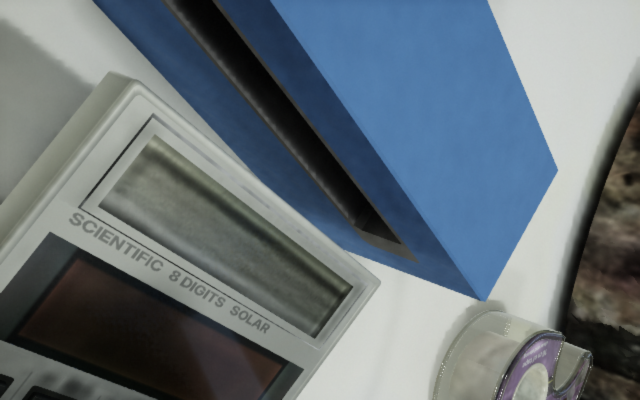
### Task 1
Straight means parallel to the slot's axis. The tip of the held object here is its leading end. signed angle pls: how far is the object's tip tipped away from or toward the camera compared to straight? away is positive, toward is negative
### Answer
-12°
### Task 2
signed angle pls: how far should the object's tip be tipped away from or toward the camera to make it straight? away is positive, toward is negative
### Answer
+12°
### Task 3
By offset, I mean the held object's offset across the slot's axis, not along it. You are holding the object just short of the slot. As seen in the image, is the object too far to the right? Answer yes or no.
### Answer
Yes
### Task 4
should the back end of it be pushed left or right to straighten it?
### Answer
right
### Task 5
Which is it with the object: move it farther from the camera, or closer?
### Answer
Move it farther from the camera, 1 mm.
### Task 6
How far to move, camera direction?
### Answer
1 mm away from the camera.
